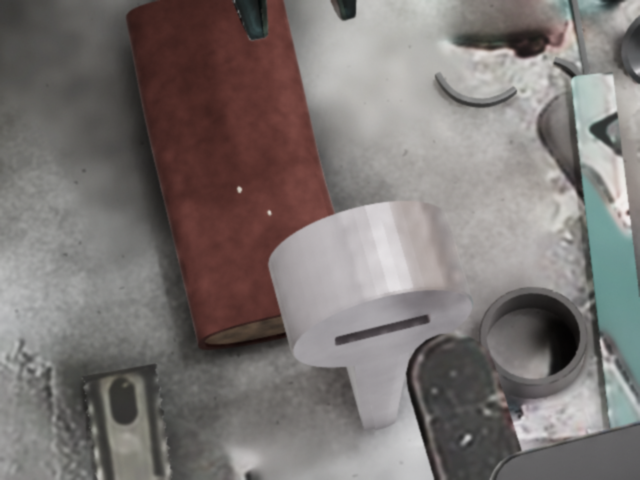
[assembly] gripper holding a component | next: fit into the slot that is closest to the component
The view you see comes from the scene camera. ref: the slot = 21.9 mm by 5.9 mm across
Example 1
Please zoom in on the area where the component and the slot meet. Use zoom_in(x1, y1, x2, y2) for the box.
zoom_in(270, 160, 590, 480)
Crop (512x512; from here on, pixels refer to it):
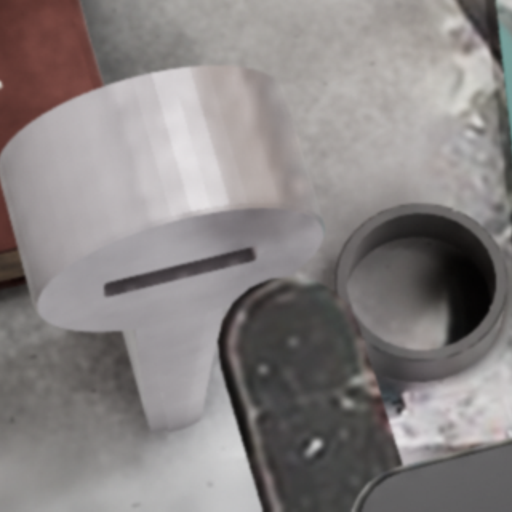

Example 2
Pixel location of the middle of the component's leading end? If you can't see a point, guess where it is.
[270, 282]

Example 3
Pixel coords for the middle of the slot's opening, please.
[180, 271]

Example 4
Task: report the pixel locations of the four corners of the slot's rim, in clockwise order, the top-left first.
[103, 283], [257, 245], [256, 260], [104, 297]

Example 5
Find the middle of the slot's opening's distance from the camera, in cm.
49.3 cm

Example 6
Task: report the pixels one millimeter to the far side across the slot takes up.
2.4

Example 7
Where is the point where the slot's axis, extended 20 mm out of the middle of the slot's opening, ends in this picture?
[218, 405]

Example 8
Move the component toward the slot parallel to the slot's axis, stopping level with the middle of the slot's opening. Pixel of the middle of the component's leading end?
[262, 256]

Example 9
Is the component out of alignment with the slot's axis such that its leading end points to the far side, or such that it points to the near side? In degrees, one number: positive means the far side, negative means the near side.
+2

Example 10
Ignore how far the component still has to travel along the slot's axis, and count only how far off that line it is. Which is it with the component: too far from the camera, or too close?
Too far from the camera, 3.5 mm.

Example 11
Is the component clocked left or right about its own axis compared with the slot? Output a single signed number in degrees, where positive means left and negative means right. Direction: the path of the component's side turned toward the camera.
+3
